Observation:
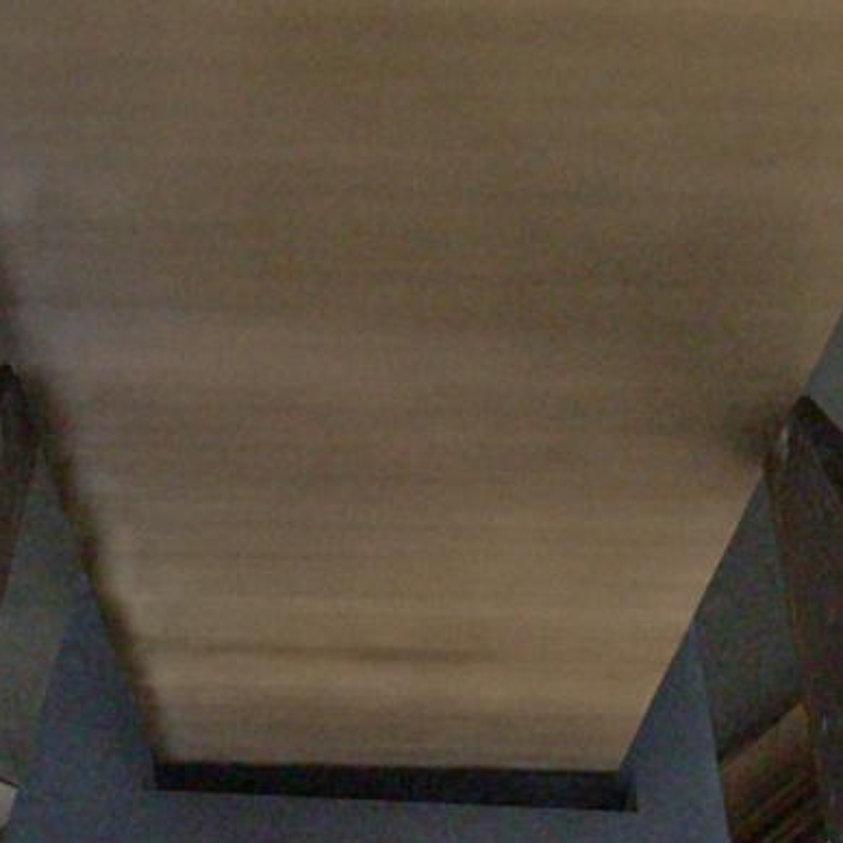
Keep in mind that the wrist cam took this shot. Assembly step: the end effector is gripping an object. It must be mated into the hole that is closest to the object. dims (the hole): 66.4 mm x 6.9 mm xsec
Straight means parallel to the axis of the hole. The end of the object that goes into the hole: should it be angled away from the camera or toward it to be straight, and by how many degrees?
Toward the camera, 15°
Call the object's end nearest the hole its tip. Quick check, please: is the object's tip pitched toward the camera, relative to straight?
No
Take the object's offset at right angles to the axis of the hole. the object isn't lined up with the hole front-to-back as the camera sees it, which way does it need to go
forward, toward the camera
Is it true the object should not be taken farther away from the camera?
Yes
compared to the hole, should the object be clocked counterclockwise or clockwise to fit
clockwise
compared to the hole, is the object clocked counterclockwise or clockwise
counterclockwise
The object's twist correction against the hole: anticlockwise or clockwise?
The twist correction is clockwise.
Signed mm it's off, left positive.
0.9 mm
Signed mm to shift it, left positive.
-0.9 mm
